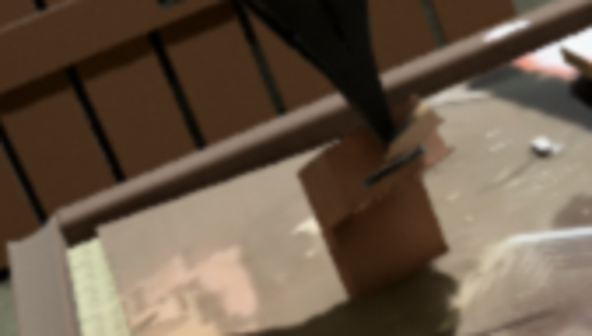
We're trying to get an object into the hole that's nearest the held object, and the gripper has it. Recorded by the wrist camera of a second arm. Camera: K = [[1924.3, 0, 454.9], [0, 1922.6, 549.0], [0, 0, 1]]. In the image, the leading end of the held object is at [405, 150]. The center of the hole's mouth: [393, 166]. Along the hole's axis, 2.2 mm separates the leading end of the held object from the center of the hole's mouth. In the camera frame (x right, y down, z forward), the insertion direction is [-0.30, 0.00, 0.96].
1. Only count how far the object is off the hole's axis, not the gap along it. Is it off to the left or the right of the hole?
right
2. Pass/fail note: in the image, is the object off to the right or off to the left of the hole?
Off to the right
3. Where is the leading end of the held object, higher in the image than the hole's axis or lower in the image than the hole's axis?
Higher
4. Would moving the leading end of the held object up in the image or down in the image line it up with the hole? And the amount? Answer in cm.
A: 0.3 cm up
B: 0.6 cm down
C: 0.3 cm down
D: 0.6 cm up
B
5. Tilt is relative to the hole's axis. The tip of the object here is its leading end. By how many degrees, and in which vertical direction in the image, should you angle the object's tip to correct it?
11° up
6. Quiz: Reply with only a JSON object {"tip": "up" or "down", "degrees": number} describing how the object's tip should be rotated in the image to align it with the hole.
{"tip": "up", "degrees": 11}
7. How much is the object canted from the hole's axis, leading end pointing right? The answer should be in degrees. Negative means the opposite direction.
+4
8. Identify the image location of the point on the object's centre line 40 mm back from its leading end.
[427, 106]
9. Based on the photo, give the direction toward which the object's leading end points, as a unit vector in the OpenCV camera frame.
[-0.22, 0.18, 0.96]
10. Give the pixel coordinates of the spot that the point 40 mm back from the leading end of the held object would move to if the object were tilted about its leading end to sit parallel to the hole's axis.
[436, 127]
